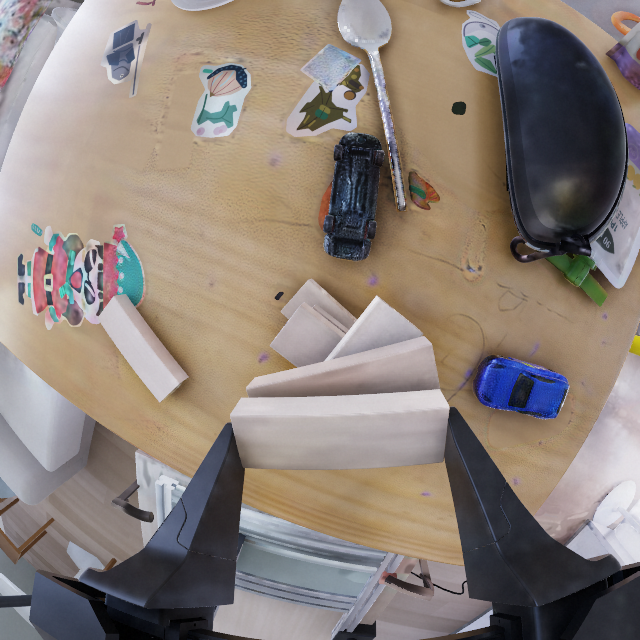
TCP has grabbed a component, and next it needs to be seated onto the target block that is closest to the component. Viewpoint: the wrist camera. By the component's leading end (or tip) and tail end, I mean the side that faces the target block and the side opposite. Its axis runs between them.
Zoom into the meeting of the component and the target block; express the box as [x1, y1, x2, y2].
[160, 200, 500, 540]
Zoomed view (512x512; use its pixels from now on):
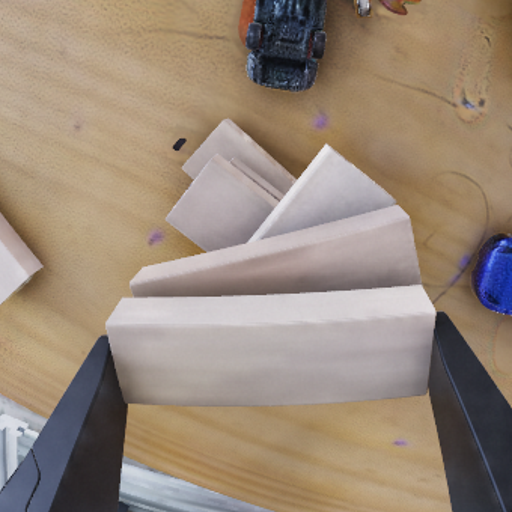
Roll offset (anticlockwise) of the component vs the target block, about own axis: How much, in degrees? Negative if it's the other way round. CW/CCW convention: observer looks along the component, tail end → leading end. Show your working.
Across its leading end, its midline runs from [130, 336] to [418, 325]
Matched to the target block, that would run from [137, 359] to [417, 300]
So it's rolled about 11° clockwise
Final answer: -11
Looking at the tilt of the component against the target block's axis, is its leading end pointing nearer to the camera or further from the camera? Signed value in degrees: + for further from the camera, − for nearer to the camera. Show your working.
Leading end at [272, 335]
10 mm back along its center line: [271, 357]
If it were straight, that would be at [270, 354]
The difference has a component of 3.1 px further from the camera
At about 3.63 px/mm, that's 3.1 / 3.63 = 0.9 mm
Its tail end leans asin(0.9 / 10) = 5° that way, so its leading end points nearer to the camera
Final answer: -5
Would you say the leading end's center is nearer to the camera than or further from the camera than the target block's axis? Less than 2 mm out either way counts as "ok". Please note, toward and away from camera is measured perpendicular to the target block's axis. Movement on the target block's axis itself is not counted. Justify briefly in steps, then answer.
Leading end at [272, 335], target block at [276, 296]
Gap along the axis ≈ 5.1 mm
Pushed straight on, it lands at [273, 326]
Its miss has a component of 30.7 px further from the camera
Scale that way ≈ 3.47 px/mm
Offset = 30.7 / 3.47 = 8.8 mm
Final answer: further
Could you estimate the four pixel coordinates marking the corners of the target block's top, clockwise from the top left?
[126, 282], [410, 214], [426, 303], [156, 362]
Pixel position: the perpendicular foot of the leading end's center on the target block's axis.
[275, 304]
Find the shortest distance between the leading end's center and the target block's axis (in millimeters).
8.9 mm
